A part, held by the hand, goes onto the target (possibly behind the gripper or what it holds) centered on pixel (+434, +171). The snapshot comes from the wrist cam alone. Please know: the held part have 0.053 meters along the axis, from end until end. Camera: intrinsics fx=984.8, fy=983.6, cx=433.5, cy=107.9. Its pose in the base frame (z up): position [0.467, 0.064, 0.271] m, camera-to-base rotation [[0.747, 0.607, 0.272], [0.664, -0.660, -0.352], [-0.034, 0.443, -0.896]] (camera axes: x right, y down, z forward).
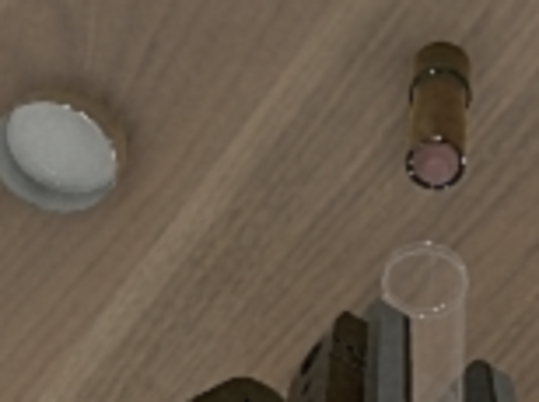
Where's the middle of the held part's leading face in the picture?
[425, 276]

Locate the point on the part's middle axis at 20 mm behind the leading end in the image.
[420, 336]

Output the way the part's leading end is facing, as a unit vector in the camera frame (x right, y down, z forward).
[0.04, -0.45, 0.89]

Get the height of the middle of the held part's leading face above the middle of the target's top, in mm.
33.8

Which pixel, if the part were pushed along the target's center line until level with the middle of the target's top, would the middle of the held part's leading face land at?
[431, 195]

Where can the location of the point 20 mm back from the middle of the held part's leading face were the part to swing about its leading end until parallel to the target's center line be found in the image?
[421, 336]

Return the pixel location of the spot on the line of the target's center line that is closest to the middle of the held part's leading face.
[429, 250]

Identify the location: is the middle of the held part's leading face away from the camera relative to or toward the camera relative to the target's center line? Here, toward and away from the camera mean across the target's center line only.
Away

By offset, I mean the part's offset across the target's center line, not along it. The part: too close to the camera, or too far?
Too far

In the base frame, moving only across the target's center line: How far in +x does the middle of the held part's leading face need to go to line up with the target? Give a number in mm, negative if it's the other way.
-4.0

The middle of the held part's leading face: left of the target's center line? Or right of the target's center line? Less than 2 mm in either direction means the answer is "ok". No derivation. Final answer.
ok

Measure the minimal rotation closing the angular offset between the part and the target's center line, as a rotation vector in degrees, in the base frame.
[0, 0, 0]

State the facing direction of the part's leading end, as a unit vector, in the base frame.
[0.00, 0.01, -1.00]

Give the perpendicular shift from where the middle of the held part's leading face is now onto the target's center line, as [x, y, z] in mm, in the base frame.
[-4.0, 5.8, 0.0]

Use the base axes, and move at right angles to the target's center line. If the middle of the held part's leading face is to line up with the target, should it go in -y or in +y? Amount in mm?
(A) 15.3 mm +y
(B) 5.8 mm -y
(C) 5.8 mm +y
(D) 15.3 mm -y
C

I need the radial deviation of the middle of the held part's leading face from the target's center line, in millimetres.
7.0
